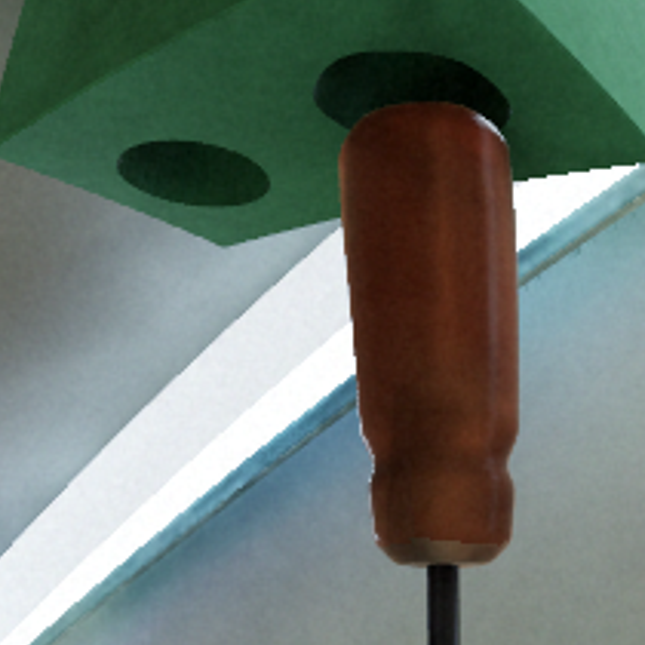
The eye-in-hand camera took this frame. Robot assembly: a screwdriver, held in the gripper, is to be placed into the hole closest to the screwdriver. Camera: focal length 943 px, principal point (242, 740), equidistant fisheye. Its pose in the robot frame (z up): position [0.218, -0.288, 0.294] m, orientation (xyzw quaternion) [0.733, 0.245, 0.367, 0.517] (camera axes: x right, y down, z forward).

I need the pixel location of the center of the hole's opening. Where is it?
(411, 103)

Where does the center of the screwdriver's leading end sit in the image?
(422, 136)

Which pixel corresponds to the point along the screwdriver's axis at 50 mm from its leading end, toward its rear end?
(437, 369)

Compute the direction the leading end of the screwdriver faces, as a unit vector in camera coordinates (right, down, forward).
[-0.01, -0.99, -0.11]

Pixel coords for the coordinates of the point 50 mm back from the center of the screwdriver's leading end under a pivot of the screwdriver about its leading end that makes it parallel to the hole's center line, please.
(393, 366)

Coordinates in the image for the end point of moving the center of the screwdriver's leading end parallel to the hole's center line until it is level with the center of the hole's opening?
(424, 119)

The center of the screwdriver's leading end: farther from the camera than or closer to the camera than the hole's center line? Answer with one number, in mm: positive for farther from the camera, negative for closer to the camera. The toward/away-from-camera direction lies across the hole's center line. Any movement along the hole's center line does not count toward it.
+5.5

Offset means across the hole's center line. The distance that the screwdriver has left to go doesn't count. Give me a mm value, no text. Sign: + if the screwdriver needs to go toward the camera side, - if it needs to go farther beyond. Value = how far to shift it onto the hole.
5.5

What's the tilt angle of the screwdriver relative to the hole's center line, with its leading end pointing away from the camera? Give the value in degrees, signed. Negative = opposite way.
+1

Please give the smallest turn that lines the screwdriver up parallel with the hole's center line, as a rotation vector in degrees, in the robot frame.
[8, -3, -2]

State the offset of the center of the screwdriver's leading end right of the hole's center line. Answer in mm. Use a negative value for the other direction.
+2.8

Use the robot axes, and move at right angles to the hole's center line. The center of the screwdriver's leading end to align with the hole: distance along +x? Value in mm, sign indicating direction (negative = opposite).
-6.2

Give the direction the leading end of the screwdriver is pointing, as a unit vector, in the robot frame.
[-0.07, 0.40, -0.92]

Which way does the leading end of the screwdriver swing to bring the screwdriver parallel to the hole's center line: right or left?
right

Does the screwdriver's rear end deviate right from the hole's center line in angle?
yes

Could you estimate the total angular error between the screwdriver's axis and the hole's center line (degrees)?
9°
